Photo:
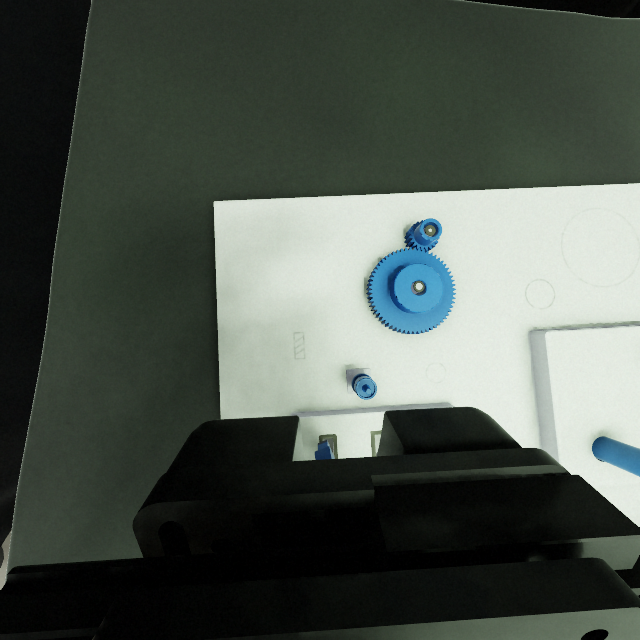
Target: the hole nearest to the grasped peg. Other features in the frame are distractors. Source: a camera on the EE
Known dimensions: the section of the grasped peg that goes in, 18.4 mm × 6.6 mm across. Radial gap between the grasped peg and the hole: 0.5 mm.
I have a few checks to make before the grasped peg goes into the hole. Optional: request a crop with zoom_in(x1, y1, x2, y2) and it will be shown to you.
zoom_in(280, 370, 380, 470)
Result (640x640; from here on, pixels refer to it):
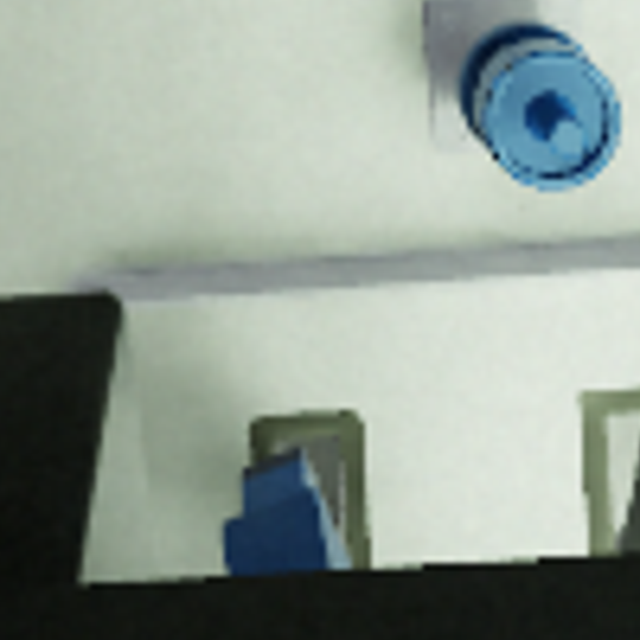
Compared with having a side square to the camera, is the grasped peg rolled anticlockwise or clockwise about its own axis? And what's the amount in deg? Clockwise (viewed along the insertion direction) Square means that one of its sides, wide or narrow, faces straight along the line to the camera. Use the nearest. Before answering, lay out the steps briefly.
Across its leading end, its midline runs from x=274, y=550 to x=335, y=526
Square to the camera, that would run from x=272, y=541 to x=338, y=536
So it's rolled about 18° anticlockwise
Final answer: anticlockwise, 18°
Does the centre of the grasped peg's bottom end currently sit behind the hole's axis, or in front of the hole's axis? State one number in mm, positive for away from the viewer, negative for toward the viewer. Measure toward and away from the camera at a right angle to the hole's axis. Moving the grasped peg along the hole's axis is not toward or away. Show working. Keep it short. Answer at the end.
Leading end at x=305, y=538, hole at x=311, y=530
Gap along the axis ≈ 11.8 mm
Pushed straight in, it lands at x=299, y=485
Its miss has a component of 47.0 px toward the viewer
Scale that way ≈ 9.66 px/mm
Offset = 47.0 / 9.66 = 4.9 mm
Final answer: -4.9
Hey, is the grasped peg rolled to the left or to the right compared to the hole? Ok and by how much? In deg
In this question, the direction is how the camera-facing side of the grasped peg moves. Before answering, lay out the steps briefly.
Across its leading end, its midline runs from x=274, y=550 to x=335, y=526
Matched to the hole, that would run from x=272, y=540 to x=338, y=536
So it's rolled about 19° to the left
Final answer: left, 19°
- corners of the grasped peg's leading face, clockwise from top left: x=239, y=468, x=301, y=444, x=369, y=607, x=308, y=631
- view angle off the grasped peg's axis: 34°
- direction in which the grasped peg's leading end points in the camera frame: [-0.02, -0.09, 1.00]
